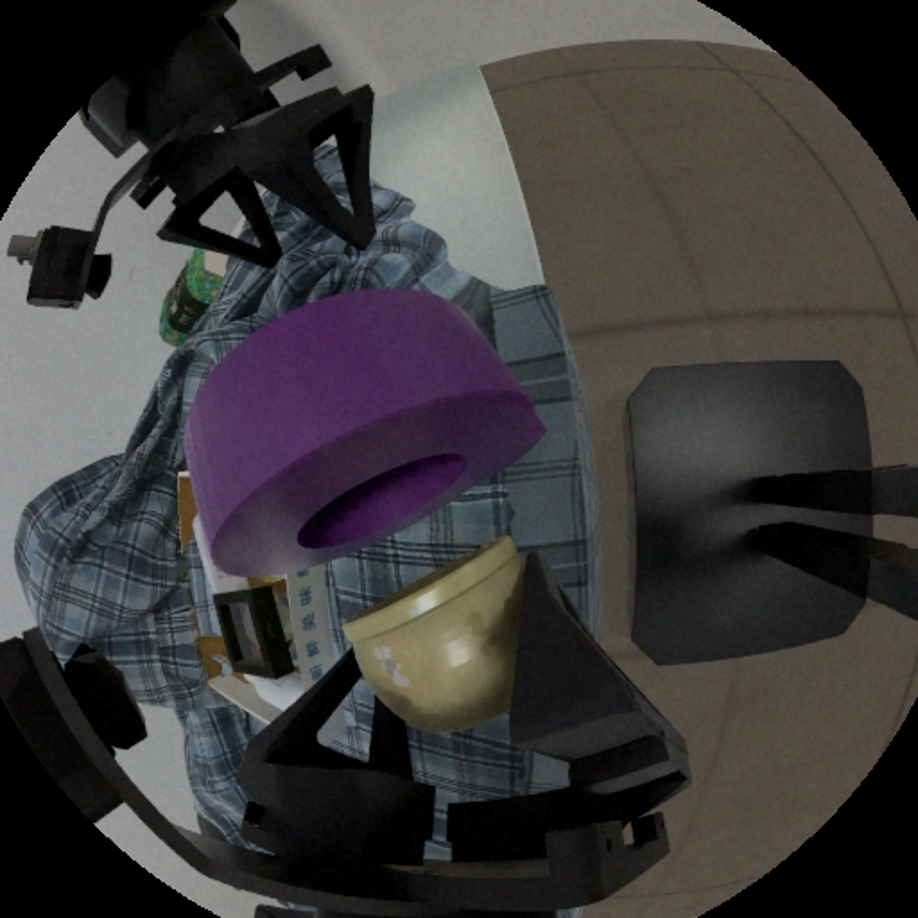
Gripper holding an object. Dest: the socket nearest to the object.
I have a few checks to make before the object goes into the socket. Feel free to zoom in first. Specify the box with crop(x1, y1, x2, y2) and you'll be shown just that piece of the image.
crop(170, 330, 600, 760)
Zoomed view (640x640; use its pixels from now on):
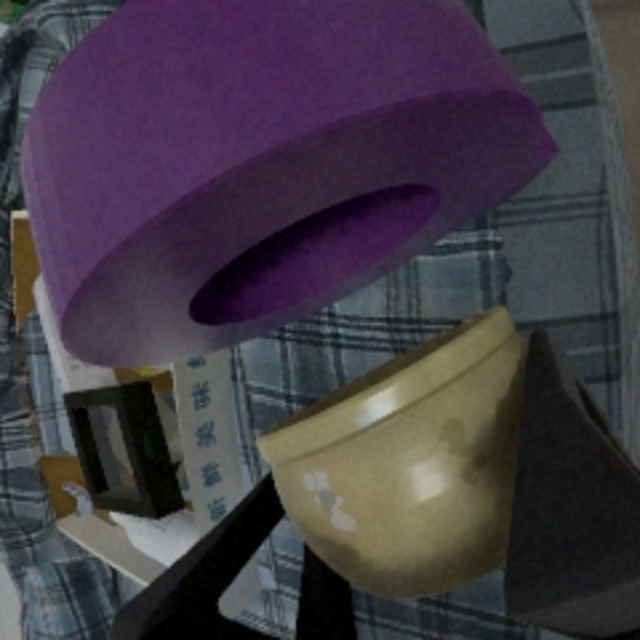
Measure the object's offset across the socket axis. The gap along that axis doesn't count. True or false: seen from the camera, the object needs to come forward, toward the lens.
False
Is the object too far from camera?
No
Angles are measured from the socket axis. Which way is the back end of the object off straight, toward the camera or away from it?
Away from the camera, by 4°.
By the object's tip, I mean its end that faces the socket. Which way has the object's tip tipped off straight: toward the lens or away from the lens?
Toward the lens, by 4°.
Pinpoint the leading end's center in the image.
(378, 372)
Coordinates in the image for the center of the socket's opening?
(318, 262)
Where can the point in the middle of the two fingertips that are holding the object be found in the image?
(419, 408)
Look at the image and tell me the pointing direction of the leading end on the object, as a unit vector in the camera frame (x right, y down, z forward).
[-0.49, -0.85, 0.20]
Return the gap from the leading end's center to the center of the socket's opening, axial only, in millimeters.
34.8 mm
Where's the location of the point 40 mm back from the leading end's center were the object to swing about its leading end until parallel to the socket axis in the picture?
(457, 506)
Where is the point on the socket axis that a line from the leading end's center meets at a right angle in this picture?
(377, 373)
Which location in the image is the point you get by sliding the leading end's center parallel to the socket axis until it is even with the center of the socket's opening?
(316, 253)
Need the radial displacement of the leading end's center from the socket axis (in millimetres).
9.9 mm
